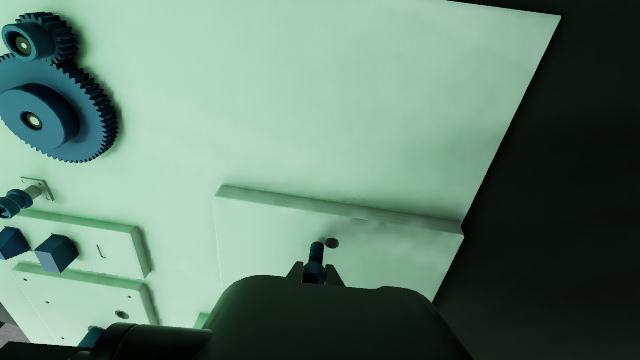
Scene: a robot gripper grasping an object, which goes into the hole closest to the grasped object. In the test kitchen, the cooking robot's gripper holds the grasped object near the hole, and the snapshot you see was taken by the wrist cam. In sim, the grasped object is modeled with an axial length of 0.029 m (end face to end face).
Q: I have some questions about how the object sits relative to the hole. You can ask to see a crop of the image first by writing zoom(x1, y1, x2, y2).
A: zoom(270, 200, 370, 300)
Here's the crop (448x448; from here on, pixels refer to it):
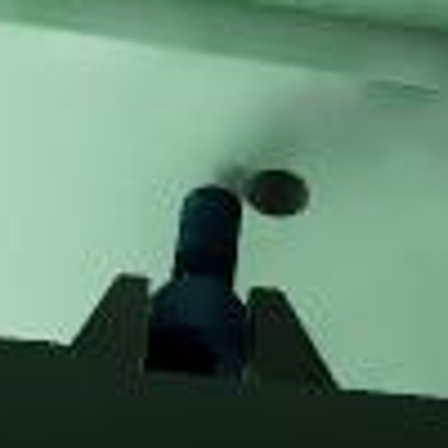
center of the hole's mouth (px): (277, 194)
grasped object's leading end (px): (212, 205)
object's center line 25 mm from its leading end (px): (191, 343)
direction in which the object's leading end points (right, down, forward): [0.09, -0.48, 0.87]
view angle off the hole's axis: 45°
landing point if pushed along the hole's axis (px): (215, 185)
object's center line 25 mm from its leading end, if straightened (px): (188, 353)

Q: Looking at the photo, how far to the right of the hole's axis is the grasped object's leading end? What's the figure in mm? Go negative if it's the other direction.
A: -8.7

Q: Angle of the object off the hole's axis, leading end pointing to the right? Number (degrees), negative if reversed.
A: -1

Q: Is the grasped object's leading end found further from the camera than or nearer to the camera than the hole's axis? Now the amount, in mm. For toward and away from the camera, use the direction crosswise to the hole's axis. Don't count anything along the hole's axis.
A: nearer, 0.1 mm
